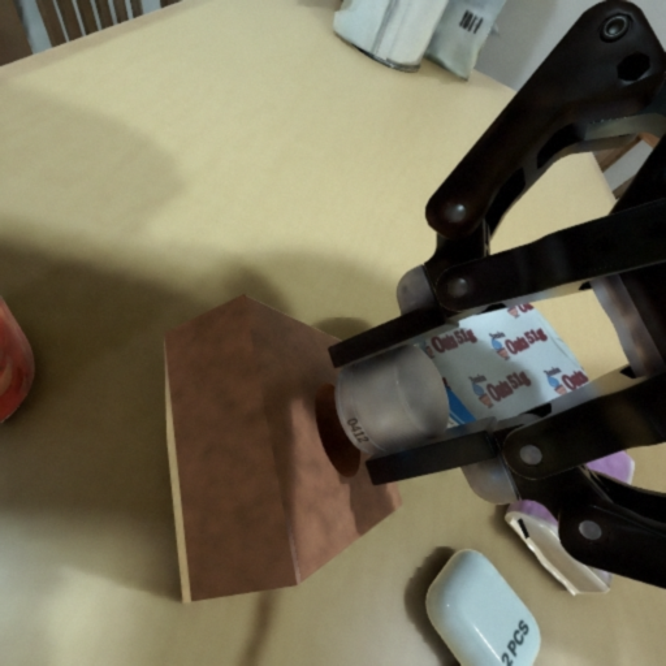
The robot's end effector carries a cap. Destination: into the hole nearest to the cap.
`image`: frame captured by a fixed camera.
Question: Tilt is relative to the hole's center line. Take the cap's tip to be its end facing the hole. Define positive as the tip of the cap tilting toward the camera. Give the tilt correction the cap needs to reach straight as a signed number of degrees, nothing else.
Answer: 17
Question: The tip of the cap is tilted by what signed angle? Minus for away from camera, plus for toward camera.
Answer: -17°
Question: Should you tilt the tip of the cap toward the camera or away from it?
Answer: toward
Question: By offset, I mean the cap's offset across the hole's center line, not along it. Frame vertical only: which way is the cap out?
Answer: Toward the top
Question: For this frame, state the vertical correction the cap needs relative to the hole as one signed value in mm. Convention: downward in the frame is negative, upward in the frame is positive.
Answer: -4 mm
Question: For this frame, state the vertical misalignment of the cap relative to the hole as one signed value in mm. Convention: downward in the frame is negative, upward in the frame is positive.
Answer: +4 mm
